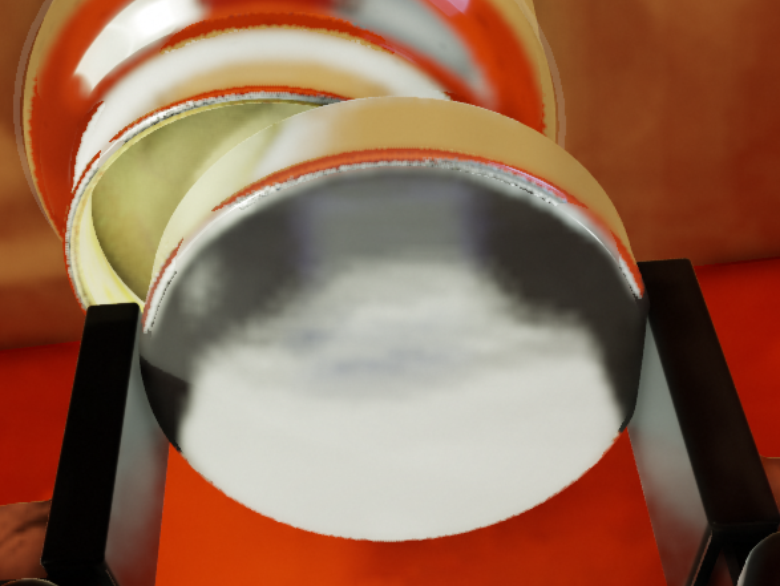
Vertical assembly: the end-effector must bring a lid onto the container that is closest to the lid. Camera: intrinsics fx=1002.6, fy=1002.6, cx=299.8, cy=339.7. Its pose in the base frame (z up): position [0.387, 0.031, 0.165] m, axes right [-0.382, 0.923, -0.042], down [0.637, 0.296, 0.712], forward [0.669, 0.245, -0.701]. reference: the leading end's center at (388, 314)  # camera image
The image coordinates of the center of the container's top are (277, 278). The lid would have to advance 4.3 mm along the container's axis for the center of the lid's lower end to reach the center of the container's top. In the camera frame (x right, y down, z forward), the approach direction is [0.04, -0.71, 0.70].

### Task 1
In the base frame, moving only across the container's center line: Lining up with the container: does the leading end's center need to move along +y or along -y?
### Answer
-y
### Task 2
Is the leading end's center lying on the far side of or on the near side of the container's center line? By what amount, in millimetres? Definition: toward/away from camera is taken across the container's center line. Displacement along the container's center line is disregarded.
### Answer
2 mm to the far side
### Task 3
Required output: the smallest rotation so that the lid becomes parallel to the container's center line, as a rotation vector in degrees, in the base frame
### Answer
[-2, 6, 0]
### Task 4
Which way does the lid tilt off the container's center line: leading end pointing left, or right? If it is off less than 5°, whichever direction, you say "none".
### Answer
none
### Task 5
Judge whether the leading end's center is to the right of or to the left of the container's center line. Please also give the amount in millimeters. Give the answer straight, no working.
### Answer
15 mm right
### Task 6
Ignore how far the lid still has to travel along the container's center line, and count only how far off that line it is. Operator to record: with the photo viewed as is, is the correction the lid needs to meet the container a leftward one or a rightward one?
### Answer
Leftward
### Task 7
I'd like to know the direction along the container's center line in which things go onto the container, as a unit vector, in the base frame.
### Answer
[0.00, 0.00, -1.00]
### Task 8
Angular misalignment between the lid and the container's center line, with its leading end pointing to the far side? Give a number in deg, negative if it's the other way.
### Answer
6
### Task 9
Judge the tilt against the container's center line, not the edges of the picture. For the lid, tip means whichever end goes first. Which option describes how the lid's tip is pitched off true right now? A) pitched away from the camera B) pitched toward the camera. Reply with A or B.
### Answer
A
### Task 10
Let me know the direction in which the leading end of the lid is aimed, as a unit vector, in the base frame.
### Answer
[0.10, 0.04, -0.99]
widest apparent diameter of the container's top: 436 px
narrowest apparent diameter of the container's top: 327 px
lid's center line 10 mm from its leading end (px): (391, 362)
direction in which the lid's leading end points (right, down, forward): [0.04, -0.63, 0.78]
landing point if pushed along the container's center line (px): (388, 292)
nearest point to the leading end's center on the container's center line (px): (275, 300)
